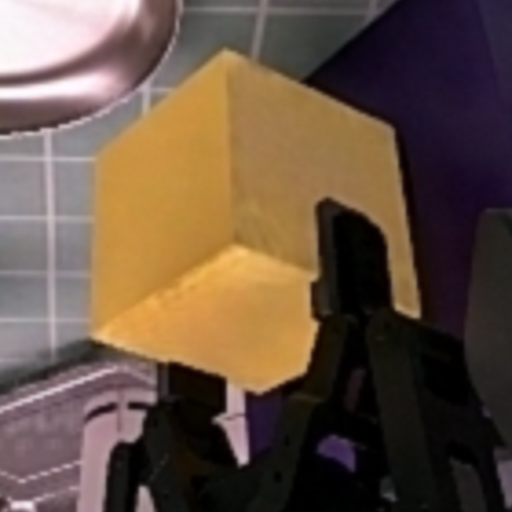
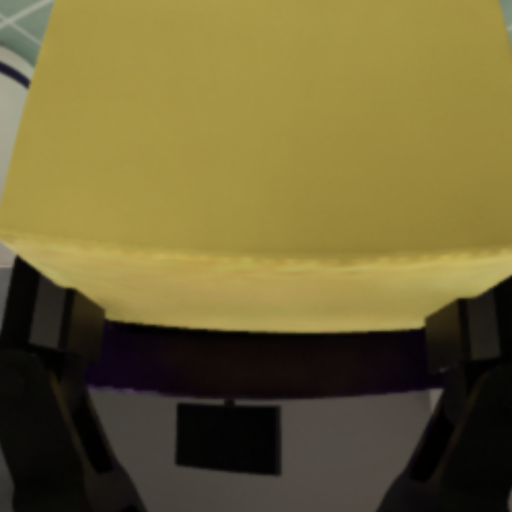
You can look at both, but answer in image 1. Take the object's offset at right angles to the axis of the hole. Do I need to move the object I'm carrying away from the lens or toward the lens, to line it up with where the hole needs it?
I need to move it away from the lens.

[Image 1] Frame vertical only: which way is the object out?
Toward the top

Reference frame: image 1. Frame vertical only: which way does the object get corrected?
Toward the bottom

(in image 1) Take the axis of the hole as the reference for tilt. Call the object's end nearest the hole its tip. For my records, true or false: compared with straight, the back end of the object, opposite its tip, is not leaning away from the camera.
True

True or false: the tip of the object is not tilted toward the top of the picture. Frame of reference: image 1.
True

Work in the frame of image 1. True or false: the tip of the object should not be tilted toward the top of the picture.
False

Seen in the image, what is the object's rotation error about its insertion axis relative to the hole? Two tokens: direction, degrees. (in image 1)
clockwise 2
